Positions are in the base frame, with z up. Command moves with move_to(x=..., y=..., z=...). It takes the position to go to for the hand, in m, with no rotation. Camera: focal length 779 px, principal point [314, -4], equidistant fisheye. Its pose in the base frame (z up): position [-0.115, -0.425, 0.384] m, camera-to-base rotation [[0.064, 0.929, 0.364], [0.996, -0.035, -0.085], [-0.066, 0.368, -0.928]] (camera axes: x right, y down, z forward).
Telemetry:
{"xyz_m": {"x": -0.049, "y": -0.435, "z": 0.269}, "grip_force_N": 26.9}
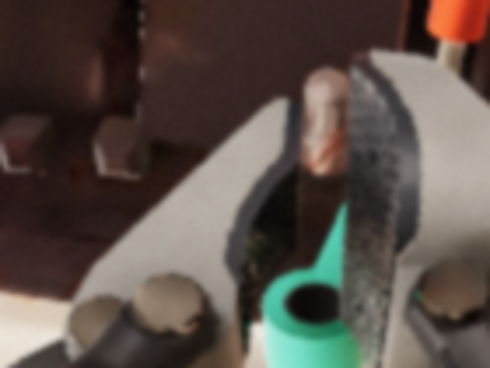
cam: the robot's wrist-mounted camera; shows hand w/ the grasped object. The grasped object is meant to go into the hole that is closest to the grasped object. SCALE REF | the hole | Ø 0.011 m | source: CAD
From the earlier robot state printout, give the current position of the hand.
{"x": -0.049, "y": -0.435, "z": 0.269}
